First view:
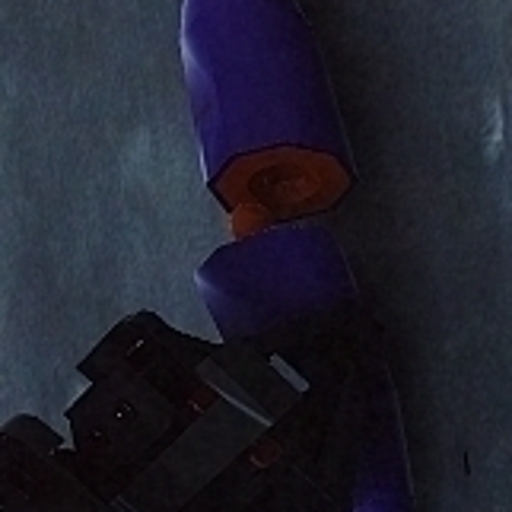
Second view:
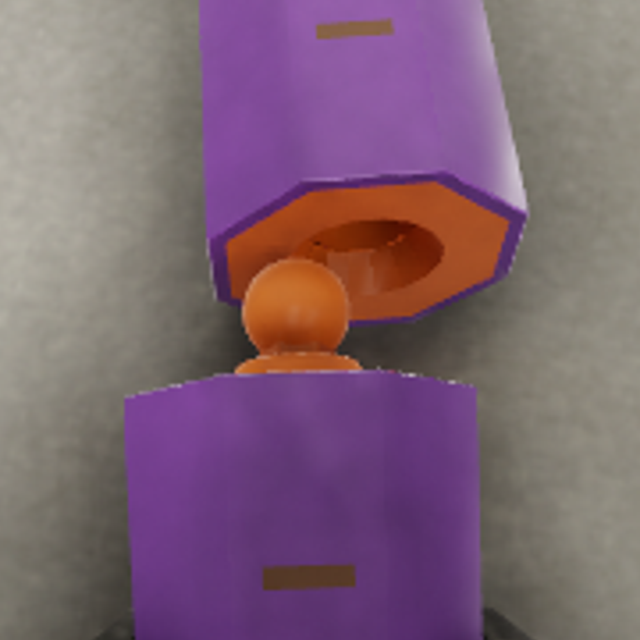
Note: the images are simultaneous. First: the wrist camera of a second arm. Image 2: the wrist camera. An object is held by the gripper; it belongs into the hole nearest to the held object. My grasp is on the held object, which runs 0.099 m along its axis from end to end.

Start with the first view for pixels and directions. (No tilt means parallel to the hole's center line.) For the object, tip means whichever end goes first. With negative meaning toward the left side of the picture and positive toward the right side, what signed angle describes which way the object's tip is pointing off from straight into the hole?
-9°
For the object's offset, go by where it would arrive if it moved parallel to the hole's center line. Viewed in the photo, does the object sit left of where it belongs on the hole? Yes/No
Yes
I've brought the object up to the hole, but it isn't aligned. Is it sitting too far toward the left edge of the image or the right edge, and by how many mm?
The left edge, 10.3 mm
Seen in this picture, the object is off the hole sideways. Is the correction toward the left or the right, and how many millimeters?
Toward the right, 10.3 mm
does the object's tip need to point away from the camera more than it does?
yes
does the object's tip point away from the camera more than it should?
no
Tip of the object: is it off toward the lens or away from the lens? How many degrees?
Toward the lens, 9°
